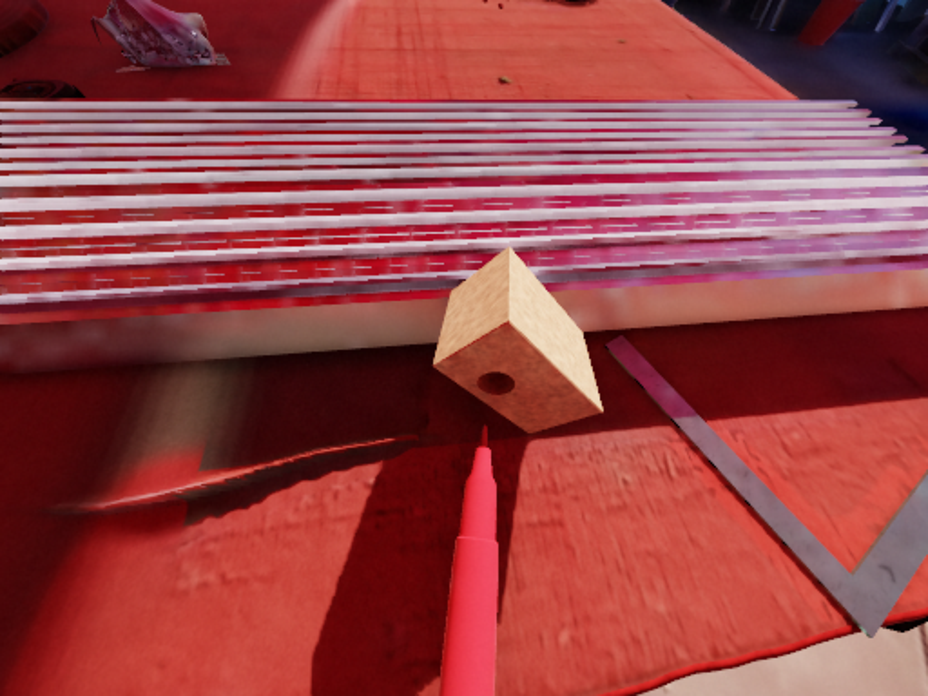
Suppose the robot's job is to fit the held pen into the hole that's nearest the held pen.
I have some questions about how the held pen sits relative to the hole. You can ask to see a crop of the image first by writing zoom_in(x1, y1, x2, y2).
zoom_in(360, 260, 610, 510)
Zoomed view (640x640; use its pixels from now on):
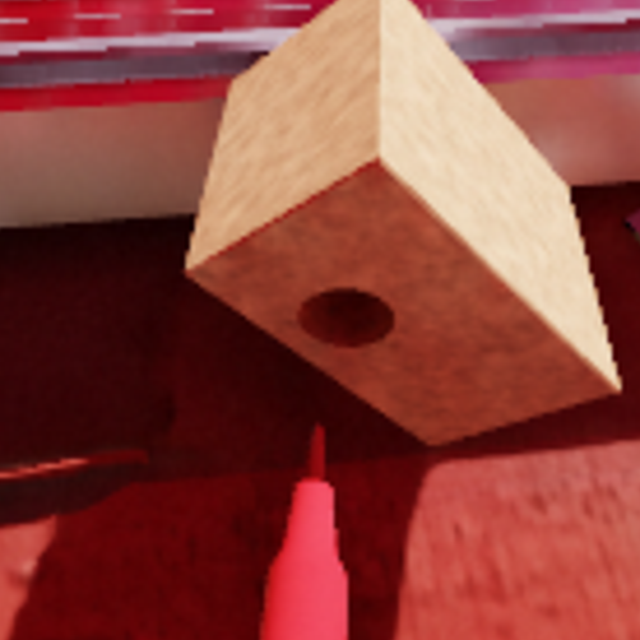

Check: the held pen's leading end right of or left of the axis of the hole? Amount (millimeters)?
Left, 3.1 mm

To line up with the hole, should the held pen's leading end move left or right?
Right
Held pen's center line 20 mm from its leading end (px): [306, 596]

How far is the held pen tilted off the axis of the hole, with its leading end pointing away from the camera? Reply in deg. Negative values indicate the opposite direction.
-5
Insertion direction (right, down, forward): [0.11, -0.72, 0.69]

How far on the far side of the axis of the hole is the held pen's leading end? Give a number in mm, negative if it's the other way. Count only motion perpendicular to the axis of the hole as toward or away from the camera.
-7.4

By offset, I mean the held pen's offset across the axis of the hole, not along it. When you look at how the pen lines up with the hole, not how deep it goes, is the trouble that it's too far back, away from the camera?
No
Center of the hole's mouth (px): [346, 319]
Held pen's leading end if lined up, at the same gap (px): [340, 453]
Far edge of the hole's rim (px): [344, 347]
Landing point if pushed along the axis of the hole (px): [327, 288]
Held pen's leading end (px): [318, 424]
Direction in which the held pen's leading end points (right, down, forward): [0.11, -0.78, 0.62]
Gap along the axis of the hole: 22.3 mm
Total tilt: 5°
